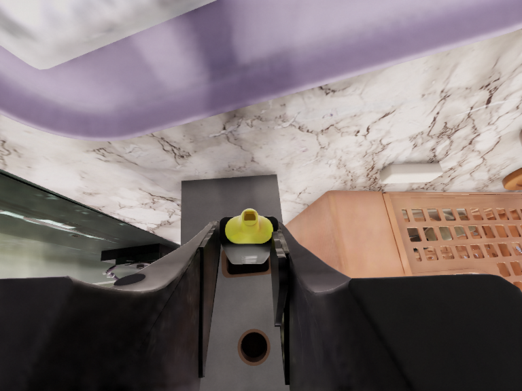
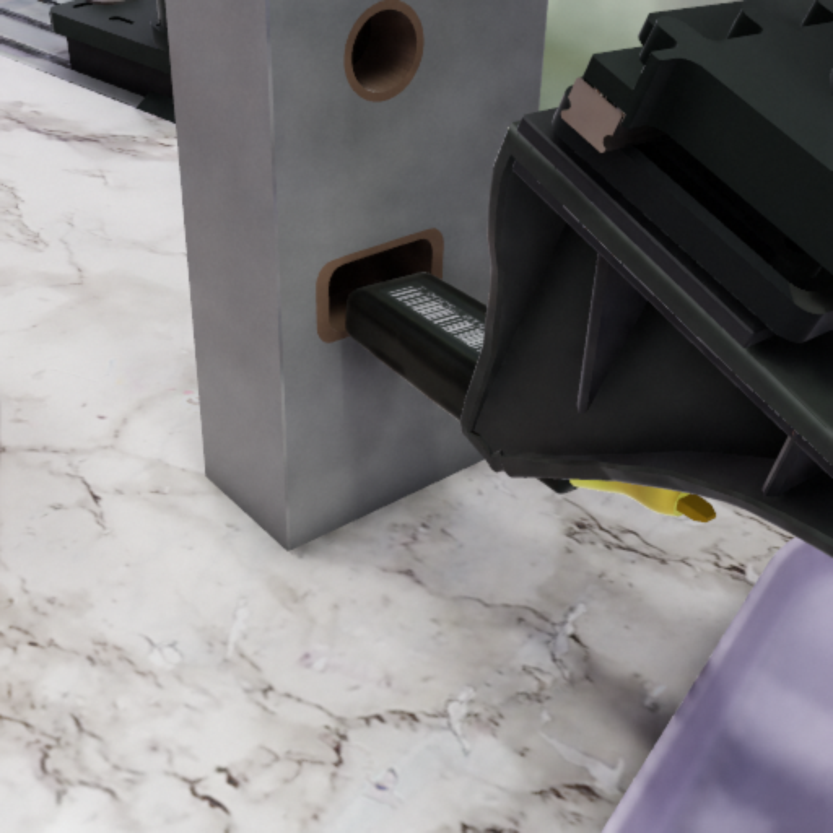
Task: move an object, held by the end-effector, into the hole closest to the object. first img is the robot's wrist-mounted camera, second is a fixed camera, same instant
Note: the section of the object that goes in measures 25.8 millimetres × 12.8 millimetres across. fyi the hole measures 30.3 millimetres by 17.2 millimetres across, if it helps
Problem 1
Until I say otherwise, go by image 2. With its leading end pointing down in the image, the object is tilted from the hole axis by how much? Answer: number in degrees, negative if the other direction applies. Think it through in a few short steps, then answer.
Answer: Leading end at [384, 300]
50 mm back along its center line: [527, 396]
If it were straight, that would be at [532, 393]
The difference has a component of 4.4 px down in the image
At about 4.83 px/mm, that's 4.4 / 4.83 = 0.9 mm
Its back end leans asin(0.9 / 50) = 1° that way, so its leading end points up in the image
Final answer: -1
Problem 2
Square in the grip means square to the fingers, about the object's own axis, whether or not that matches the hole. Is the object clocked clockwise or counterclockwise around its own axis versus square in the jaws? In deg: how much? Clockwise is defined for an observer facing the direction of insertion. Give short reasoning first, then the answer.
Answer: Across its leading end, its midline runs from [383, 323] to [386, 277]
Square in the fingers, that would run from [382, 323] to [387, 277]
So it's rolled about 1° counterclockwise
Final answer: Counterclockwise, 1°
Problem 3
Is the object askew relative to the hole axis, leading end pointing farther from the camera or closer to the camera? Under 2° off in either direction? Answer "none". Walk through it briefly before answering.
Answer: Leading end at [384, 300]
50 mm back along its center line: [527, 396]
If it were straight, that would be at [532, 393]
The difference has a component of 2.3 px closer to the camera
At about 2.82 px/mm, that's 2.3 / 2.82 = 0.8 mm
Its back end leans asin(0.8 / 50) = 1° that way, so its leading end points farther from the camera
Final answer: none
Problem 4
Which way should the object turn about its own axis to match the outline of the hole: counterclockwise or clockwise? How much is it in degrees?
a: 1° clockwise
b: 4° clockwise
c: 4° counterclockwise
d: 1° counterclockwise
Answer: c
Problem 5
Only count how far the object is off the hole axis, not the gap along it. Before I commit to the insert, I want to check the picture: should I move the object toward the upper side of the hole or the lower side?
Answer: Move it toward the upper side in the picture.
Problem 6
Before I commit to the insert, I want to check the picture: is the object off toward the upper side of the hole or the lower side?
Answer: It's off toward the lower side in the picture.
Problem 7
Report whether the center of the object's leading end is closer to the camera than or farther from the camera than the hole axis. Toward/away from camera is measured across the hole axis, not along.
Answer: Farther
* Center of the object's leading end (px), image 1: [247, 255]
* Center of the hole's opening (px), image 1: [247, 260]
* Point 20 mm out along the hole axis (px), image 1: [247, 256]
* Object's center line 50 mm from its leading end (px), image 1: [248, 240]
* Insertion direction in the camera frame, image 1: [-0.03, 0.36, 0.93]
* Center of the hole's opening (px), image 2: [381, 284]
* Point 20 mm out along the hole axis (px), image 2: [436, 318]
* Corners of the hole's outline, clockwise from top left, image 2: [328, 269], [433, 234], [430, 299], [329, 336]
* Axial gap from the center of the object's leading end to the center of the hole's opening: 1.6 mm
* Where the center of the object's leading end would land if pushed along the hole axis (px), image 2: [380, 298]
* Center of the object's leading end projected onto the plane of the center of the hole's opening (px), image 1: [247, 256]
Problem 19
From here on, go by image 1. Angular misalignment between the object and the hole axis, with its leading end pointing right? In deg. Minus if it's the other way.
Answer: -1
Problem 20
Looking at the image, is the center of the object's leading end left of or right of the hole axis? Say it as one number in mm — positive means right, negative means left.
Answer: 0.0
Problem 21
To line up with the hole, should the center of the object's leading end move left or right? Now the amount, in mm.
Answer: 0.0 mm
